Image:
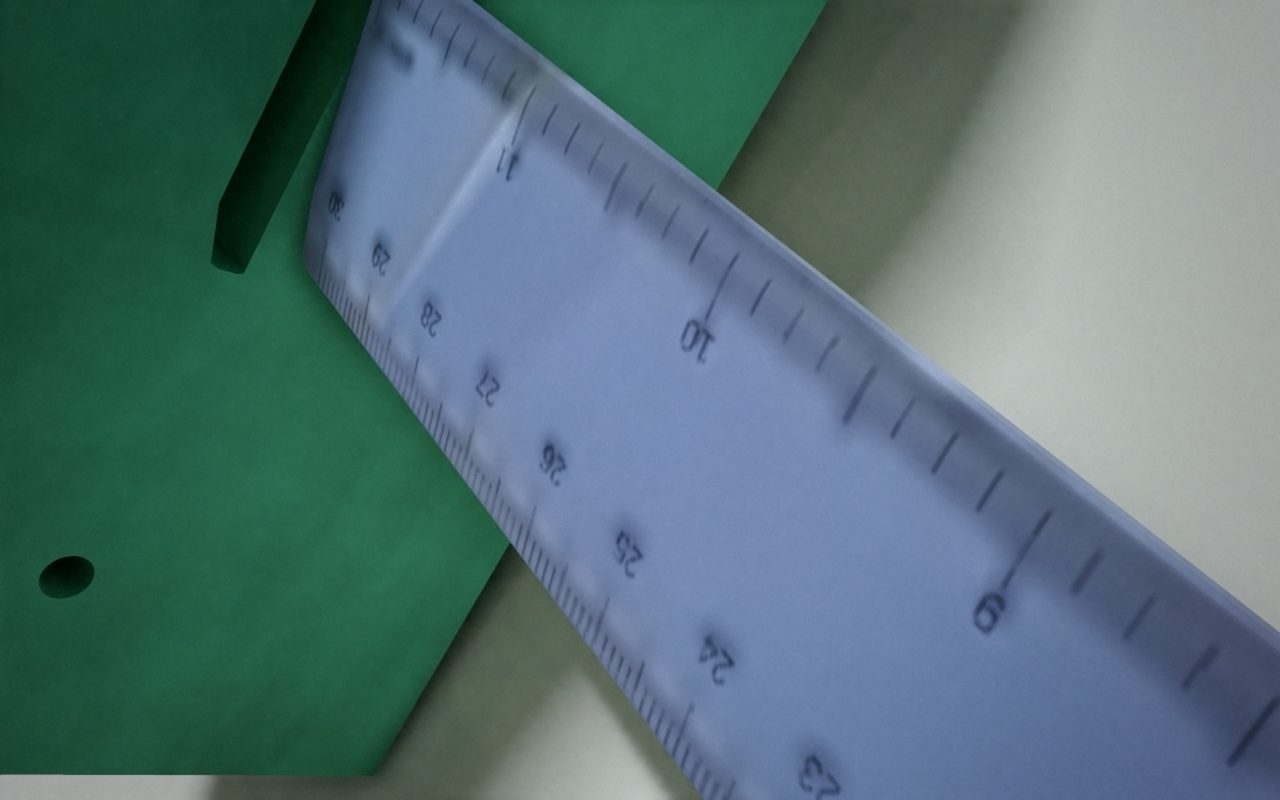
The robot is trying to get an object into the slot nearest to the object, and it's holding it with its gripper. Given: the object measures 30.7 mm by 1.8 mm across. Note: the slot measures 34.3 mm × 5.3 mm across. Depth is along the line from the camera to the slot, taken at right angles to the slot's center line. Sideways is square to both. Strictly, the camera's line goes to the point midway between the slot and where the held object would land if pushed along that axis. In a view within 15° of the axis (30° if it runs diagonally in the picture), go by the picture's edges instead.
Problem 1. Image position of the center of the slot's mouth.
(297, 104)
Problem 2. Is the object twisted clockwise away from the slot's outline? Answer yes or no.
No
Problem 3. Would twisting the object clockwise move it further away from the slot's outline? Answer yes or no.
No
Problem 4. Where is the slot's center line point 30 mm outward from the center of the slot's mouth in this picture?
(443, 257)
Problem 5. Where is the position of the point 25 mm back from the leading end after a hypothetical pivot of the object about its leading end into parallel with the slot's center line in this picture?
(468, 237)
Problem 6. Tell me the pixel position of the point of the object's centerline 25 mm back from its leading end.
(462, 239)
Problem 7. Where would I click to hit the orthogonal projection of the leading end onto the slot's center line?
(305, 114)
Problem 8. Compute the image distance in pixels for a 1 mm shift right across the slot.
11.2
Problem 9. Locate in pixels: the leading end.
(343, 112)
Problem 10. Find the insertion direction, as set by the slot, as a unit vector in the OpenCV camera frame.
[-0.53, -0.52, 0.67]
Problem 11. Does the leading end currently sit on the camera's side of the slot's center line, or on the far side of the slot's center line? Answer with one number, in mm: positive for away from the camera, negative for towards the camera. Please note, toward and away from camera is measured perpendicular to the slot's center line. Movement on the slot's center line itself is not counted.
2.5
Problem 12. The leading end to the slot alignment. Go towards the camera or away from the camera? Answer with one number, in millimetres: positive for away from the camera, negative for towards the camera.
-2.5
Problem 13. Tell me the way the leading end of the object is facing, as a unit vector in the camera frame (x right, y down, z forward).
[-0.51, -0.53, 0.67]
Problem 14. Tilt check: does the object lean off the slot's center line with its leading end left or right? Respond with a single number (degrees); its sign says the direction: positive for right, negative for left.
1
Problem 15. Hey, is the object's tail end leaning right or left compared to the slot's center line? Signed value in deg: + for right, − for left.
-1
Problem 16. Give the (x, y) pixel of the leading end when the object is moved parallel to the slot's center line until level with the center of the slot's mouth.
(334, 103)
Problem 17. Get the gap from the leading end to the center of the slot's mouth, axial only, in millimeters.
2.2
